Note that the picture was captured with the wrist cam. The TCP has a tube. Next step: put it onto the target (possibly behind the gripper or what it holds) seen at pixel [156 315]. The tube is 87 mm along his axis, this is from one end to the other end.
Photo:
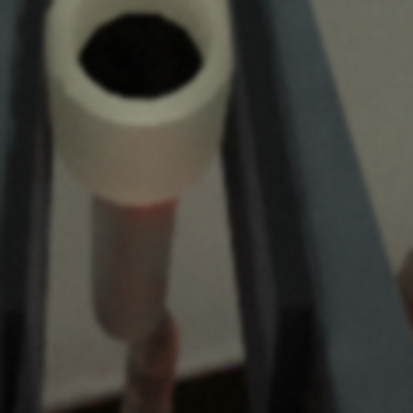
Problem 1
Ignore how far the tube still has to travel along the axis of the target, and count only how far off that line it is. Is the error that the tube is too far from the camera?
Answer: Yes
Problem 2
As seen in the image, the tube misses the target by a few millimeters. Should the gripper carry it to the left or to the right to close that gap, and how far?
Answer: To the right, 4.7 mm
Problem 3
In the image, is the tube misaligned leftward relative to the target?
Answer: Yes
